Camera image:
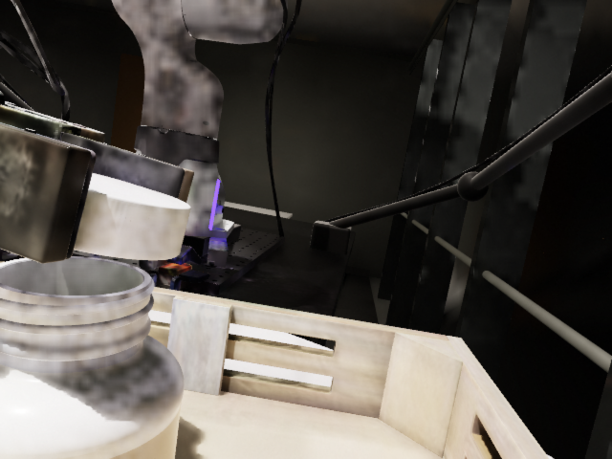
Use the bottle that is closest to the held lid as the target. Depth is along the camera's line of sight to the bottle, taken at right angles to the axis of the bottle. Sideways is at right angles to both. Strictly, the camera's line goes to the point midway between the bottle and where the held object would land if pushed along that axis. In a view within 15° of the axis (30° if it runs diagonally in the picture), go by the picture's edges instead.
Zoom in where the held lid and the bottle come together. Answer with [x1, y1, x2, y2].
[0, 90, 270, 360]
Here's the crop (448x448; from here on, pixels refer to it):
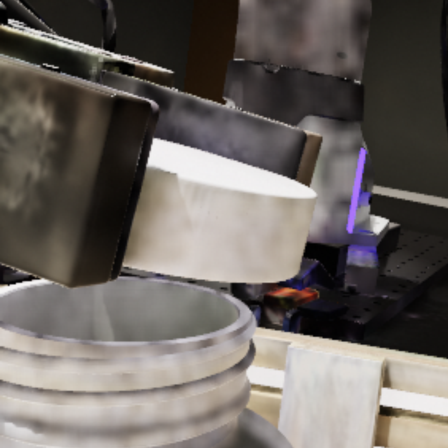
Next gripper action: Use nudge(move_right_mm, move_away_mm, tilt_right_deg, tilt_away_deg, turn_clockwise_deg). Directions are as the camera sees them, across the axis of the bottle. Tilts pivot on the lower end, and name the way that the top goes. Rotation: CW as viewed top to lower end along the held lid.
nudge(-2.7, 2.3, -8, 0, 0)
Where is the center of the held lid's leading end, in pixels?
(152, 237)
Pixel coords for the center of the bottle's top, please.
(125, 306)
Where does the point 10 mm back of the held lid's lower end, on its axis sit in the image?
(171, 167)
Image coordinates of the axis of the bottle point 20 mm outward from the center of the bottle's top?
(137, 165)
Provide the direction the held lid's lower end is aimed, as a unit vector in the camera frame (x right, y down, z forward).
[-0.28, 0.96, 0.08]
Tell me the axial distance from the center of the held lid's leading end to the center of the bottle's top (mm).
10.6 mm
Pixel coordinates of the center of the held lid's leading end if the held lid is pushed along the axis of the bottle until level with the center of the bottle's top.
(146, 312)
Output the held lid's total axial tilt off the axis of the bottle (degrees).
8°
